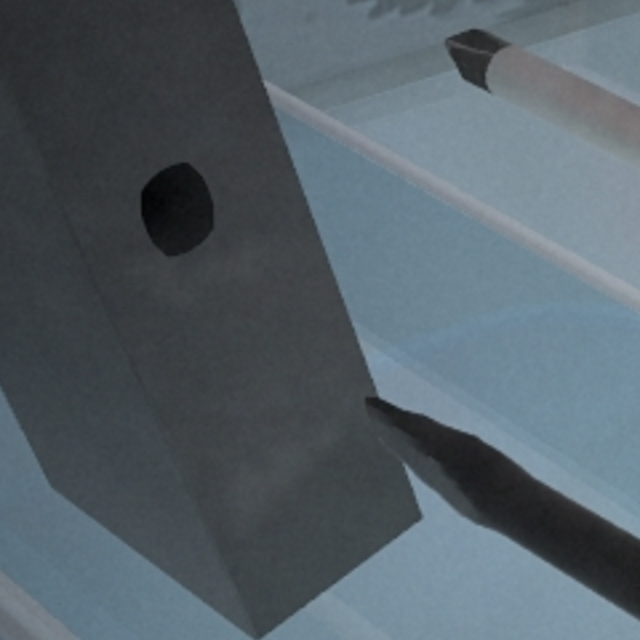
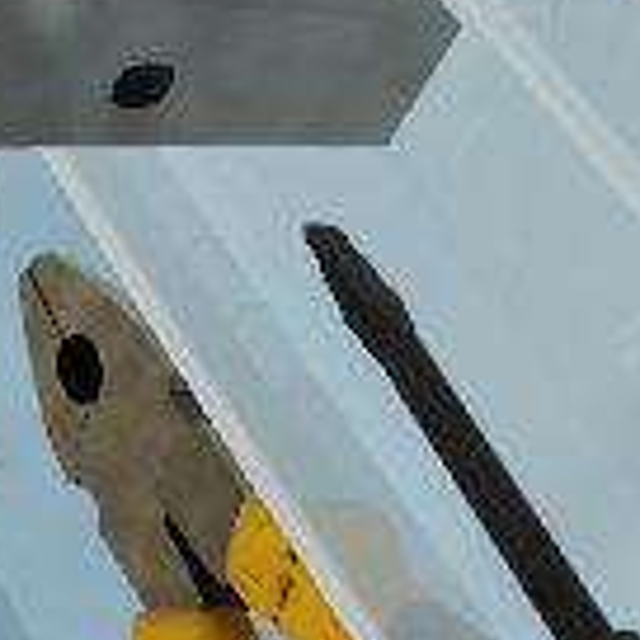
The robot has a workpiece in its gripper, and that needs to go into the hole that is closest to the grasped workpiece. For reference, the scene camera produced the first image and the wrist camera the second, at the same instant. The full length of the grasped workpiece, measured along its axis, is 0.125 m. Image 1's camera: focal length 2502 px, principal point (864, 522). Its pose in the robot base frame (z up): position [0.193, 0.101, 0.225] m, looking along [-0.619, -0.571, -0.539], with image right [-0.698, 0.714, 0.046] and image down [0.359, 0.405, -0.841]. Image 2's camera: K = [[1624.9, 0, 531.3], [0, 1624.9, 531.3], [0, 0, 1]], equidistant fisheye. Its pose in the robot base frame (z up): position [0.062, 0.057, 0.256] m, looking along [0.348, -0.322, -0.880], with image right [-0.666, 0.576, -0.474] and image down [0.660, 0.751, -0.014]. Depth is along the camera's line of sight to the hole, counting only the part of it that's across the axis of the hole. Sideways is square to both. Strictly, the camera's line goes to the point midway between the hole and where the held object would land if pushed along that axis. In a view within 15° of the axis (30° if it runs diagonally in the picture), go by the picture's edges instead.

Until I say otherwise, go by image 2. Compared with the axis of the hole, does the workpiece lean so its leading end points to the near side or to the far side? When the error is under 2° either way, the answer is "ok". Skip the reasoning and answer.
far side

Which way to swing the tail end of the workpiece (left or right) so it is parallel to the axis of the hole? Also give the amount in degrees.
right, 4°

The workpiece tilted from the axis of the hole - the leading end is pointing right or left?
right

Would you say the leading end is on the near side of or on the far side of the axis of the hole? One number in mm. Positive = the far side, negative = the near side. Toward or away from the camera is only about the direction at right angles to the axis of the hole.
7.8

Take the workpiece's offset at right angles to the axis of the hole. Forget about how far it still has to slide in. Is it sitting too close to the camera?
No
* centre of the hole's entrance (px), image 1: (178, 210)
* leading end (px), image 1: (374, 419)
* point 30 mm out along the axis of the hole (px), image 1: (440, 367)
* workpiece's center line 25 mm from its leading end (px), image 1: (599, 554)
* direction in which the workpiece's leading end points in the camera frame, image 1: [-0.68, -0.36, 0.64]
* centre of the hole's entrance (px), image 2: (142, 85)
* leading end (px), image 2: (318, 225)
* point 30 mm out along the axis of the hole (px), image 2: (305, 304)
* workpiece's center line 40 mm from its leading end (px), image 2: (541, 568)
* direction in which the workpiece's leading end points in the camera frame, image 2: [-0.51, -0.78, 0.37]
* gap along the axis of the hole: 19.7 mm
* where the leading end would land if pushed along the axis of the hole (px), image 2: (215, 93)
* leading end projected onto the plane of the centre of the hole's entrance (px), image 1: (212, 316)

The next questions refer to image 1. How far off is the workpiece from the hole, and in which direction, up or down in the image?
5.2 mm down

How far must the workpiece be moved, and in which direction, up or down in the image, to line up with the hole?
5.2 mm up

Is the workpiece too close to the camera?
No.
